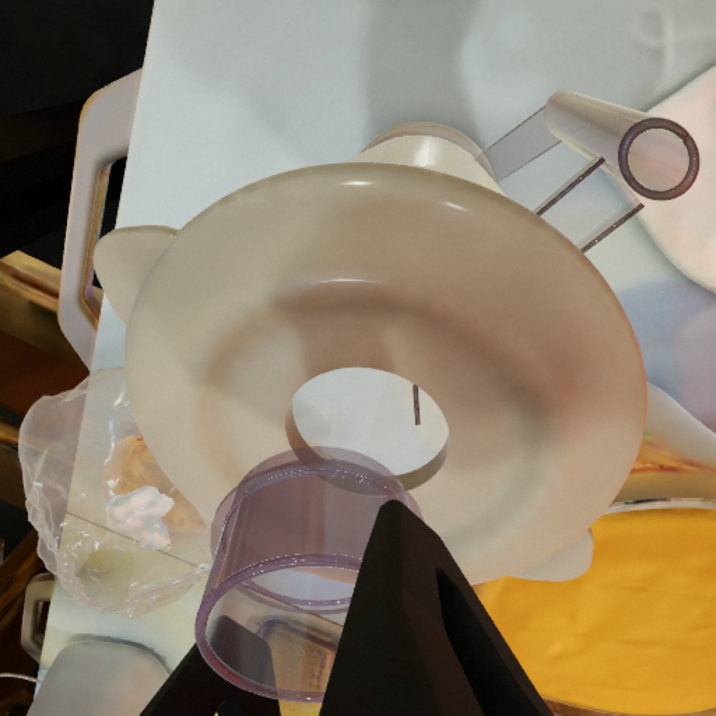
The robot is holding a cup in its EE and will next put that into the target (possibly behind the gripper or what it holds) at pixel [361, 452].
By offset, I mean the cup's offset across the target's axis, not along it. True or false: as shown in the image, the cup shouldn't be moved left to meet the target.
True
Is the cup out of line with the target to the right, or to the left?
left
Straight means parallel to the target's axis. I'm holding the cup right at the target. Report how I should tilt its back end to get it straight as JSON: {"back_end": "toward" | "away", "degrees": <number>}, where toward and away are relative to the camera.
{"back_end": "away", "degrees": 5}
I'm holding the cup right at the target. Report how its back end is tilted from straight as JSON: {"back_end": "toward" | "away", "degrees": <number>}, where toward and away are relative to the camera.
{"back_end": "toward", "degrees": 5}
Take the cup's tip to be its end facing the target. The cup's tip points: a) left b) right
a
